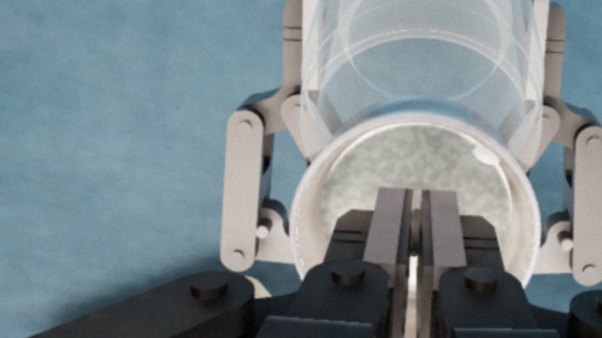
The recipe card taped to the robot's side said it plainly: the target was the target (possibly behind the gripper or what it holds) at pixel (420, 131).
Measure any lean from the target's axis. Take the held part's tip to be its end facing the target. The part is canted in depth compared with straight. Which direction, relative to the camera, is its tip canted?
Away from the camera
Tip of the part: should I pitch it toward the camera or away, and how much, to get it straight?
Toward, 19°
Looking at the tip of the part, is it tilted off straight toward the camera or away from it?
Away
